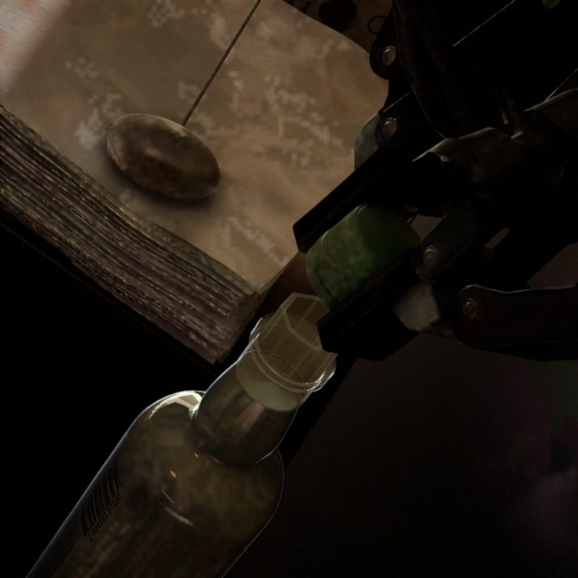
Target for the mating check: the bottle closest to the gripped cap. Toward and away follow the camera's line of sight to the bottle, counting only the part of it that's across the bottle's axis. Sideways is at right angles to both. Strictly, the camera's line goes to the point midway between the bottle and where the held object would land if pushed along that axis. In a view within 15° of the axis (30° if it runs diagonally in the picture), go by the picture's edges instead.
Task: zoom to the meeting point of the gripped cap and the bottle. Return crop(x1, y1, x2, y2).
crop(190, 190, 420, 420)
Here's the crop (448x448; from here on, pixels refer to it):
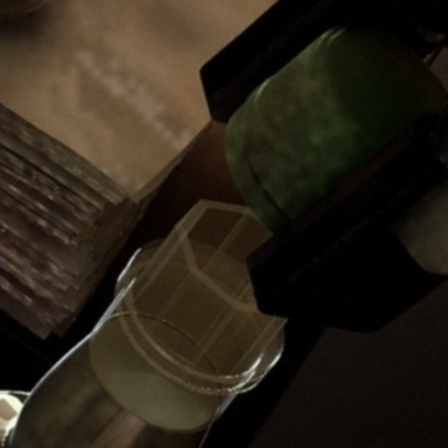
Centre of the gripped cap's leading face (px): (297, 182)
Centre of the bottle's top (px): (244, 257)
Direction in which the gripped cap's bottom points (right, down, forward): [-0.61, 0.53, 0.59]
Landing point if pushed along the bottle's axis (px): (253, 240)
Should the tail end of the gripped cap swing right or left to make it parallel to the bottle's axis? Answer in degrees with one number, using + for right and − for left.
-10
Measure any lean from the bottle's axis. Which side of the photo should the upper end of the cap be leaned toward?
The left.
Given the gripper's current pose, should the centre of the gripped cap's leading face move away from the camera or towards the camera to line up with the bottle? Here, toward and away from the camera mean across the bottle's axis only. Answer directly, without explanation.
Towards
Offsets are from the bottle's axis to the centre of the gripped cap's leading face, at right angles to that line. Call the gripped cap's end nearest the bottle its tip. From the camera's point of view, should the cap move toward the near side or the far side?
Toward the near side.
